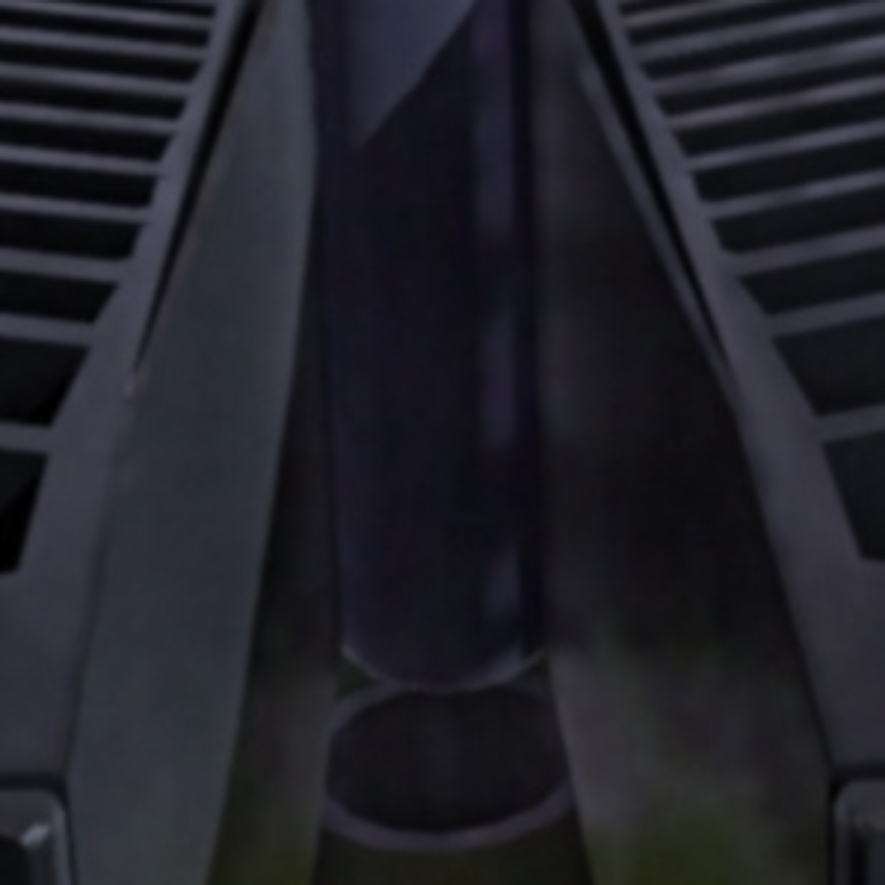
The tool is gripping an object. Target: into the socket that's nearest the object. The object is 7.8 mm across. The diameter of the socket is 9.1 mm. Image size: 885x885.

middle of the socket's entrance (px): (448, 755)
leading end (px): (446, 647)
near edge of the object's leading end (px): (453, 703)
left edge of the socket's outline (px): (318, 771)
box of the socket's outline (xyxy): [320, 682, 577, 833]
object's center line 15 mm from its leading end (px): (435, 269)
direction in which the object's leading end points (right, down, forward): [0.03, 0.91, 0.41]
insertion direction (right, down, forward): [0.11, 0.88, 0.46]
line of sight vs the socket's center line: 55 degrees
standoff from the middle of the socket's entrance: 1.7 mm
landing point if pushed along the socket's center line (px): (451, 685)
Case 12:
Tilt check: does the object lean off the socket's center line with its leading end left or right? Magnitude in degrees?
5 degrees left
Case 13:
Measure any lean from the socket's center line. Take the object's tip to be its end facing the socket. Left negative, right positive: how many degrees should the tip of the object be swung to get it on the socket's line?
5°
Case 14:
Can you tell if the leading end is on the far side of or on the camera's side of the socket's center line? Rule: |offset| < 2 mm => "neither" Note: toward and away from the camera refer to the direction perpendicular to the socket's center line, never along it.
far side
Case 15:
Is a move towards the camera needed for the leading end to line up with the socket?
yes
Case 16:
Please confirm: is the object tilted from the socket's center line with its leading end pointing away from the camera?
no
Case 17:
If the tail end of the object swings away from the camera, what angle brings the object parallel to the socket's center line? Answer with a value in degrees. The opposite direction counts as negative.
-3
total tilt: 5 degrees
